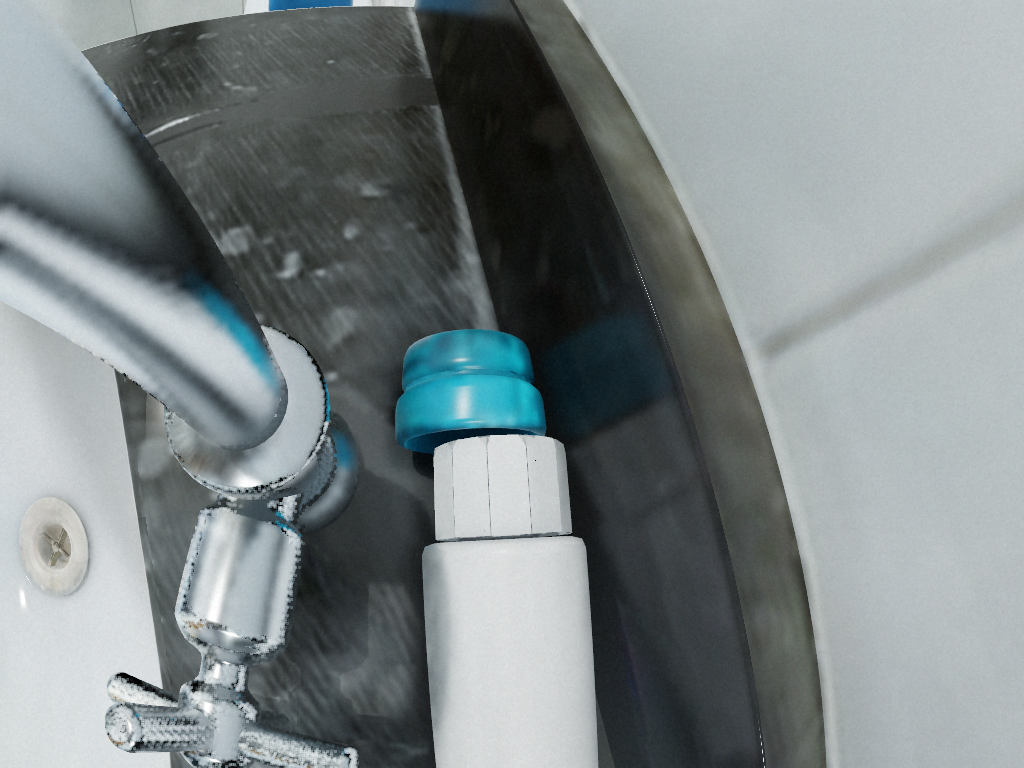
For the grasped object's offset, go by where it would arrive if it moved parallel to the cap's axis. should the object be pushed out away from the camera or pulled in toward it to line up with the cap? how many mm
pushed out away from the camera, 2.1 mm

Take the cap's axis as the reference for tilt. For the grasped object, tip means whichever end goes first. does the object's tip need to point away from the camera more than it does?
no

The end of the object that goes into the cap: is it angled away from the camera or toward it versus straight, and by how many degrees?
Away from the camera, 3°

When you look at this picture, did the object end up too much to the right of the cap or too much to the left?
right

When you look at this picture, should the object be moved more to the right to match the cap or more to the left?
left
